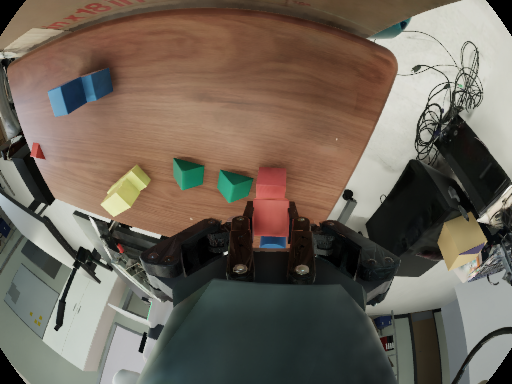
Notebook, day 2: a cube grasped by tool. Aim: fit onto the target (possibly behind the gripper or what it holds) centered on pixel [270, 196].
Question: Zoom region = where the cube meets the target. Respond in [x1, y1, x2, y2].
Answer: [210, 140, 320, 250]
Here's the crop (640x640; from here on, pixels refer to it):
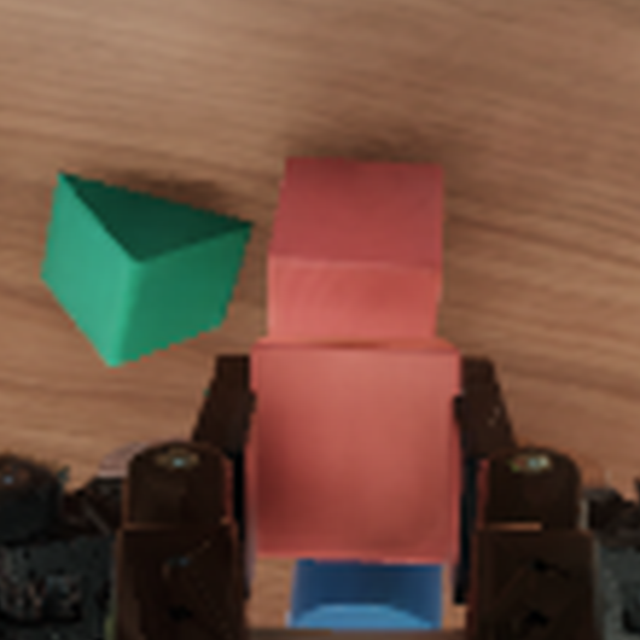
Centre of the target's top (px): [351, 329]
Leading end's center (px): [353, 428]
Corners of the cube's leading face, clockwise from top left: [265, 333], [446, 338], [438, 522], [260, 516]
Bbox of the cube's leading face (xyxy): [260, 333, 446, 522]
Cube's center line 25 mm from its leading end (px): [355, 453]
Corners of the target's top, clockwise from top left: [265, 257], [443, 269], [429, 394], [267, 382]
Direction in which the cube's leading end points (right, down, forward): [0.06, -0.03, 1.00]
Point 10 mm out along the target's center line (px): [347, 370]
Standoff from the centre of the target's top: 23.2 mm
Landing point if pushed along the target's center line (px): [362, 328]
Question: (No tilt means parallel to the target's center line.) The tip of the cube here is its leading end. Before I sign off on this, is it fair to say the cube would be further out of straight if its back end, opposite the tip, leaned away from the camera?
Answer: No
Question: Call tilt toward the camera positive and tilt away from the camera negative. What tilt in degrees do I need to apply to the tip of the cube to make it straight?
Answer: +40.7°
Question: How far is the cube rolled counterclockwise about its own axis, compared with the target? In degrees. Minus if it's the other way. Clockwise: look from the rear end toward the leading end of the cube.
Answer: 1.3
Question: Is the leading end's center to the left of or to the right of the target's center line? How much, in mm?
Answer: Right, 1.9 mm
